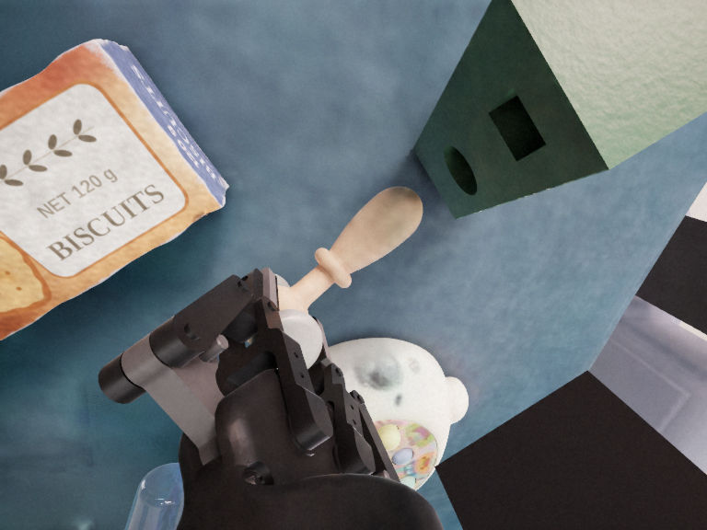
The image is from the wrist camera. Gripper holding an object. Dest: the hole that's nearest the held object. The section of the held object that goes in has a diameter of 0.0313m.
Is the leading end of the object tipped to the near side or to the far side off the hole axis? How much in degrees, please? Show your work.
If it were straight, the object would be seen about 78° from end-on
It's seen about 68° from end-on
Its rear end leans 78 - 68 = 10° to the near side, so its leading end points to the far side
Answer: 10° to the far side
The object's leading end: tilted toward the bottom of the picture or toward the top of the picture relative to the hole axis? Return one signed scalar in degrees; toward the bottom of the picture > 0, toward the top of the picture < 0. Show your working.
Leading end at [416, 195]
50 mm back along its center line: [353, 249]
If it were straight, that would be at [344, 238]
The difference has a component of 13.6 px toward the bottom of the picture
At about 1.69 px/mm, that's 13.6 / 1.69 = 8.0 mm
Its rear end leans asin(8.0 / 50) = 9° that way, so its leading end points toward the top of the picture
Answer: -9
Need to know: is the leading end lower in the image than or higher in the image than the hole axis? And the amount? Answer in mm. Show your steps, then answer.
Leading end at [416, 195], hole at [459, 170]
Gap along the axis ≈ 28.1 mm
Pushed straight in, it lands at [456, 170]
Its miss has a component of 1.7 px toward the top of the picture
Scale that way ≈ 1.7 px/mm
Offset = 1.7 / 1.7 = 1.0 mm
Answer: 1.0 mm higher
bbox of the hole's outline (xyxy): [444, 145, 476, 195]
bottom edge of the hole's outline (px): [473, 195]
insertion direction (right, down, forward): [0.86, -0.52, -0.03]
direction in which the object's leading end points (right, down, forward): [0.75, -0.65, 0.13]
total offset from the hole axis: 4.8 mm
